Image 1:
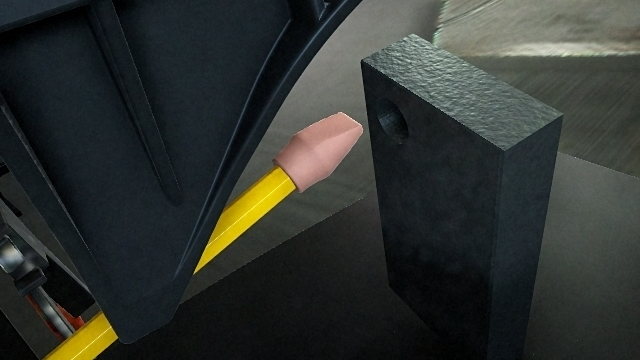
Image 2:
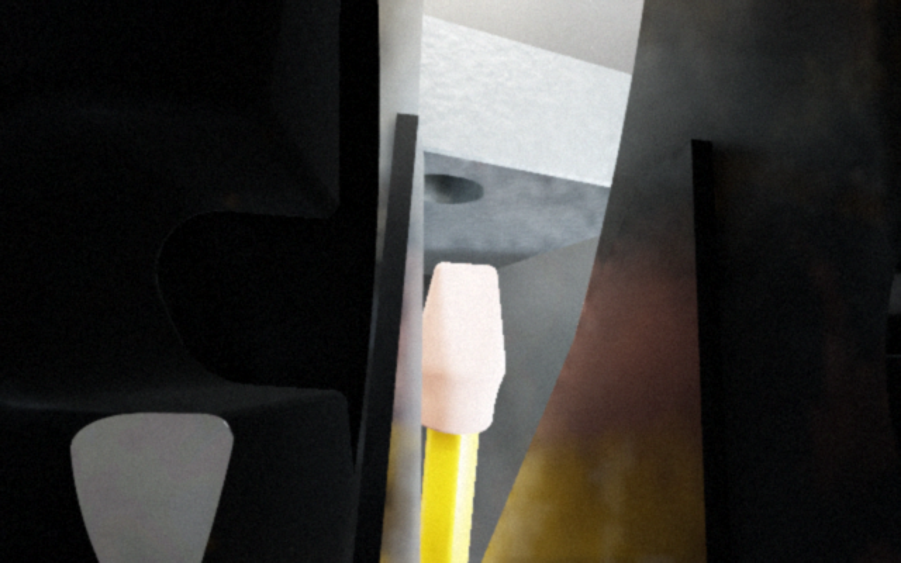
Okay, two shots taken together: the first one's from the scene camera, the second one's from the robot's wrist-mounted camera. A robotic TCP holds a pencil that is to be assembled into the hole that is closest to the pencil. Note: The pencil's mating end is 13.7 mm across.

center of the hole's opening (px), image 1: [391, 120]
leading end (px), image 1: [353, 120]
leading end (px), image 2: [466, 264]
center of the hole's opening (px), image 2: [441, 190]
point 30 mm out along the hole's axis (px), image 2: [429, 374]
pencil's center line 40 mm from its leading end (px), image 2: [444, 527]
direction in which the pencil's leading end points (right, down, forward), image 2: [0.08, -0.99, -0.08]
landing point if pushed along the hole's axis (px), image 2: [471, 174]
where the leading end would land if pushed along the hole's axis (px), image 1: [394, 98]
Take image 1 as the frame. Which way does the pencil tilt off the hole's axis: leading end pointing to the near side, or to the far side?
near side
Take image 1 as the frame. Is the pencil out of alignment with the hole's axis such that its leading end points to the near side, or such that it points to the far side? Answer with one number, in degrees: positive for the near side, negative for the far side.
6
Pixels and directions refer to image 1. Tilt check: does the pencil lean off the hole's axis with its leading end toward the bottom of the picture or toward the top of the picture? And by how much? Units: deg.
up, 11 degrees
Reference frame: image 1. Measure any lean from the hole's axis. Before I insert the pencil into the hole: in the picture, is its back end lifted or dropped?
Dropped
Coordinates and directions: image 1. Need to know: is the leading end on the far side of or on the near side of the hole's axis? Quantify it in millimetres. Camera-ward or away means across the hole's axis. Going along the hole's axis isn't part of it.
near side, 7.5 mm
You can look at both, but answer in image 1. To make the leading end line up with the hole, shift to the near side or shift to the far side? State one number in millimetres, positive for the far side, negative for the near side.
7.5
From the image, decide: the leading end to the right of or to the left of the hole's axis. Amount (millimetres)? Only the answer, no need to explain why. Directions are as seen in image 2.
right, 4.6 mm
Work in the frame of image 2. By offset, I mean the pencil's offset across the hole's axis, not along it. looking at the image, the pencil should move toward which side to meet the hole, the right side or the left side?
the left side
